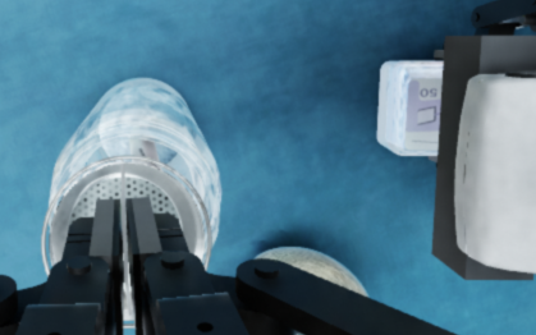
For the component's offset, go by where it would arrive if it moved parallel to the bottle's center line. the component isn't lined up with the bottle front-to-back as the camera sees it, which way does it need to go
forward, toward the camera
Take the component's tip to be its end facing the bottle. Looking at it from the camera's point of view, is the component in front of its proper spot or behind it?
behind
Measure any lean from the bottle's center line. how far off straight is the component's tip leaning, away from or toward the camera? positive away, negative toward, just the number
+11°
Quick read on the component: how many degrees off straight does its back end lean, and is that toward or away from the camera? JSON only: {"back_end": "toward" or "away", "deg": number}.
{"back_end": "toward", "deg": 11}
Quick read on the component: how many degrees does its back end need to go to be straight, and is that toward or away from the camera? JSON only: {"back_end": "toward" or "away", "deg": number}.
{"back_end": "away", "deg": 11}
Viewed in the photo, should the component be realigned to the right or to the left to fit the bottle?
Right
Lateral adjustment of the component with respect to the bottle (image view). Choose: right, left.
Right
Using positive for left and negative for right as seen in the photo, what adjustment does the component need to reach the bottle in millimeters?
-2 mm
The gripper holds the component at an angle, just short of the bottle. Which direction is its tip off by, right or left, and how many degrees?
Left, 5 degrees
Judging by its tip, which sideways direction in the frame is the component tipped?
Left
